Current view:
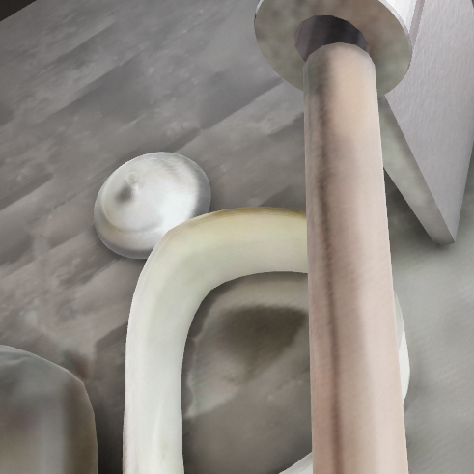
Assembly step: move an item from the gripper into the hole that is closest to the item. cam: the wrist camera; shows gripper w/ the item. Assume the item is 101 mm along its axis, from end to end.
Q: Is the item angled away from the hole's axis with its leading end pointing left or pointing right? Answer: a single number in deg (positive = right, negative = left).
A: -13
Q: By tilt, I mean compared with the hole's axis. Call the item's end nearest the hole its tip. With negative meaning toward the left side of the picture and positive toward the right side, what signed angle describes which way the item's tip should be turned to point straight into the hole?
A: +13°
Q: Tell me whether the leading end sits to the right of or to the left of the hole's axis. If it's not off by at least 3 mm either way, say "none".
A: none
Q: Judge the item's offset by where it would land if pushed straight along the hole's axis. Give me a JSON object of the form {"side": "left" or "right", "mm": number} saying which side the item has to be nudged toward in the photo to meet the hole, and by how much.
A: {"side": "left", "mm": 2.1}
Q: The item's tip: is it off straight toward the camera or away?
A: Away, by 9°.
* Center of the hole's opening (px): (331, 47)
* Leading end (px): (338, 73)
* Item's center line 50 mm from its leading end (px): (354, 372)
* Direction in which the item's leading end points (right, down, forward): [-0.04, -0.91, 0.40]
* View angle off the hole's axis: 48°
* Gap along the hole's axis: 4.4 mm
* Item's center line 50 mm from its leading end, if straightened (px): (257, 378)
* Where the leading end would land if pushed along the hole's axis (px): (344, 50)
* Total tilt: 16°
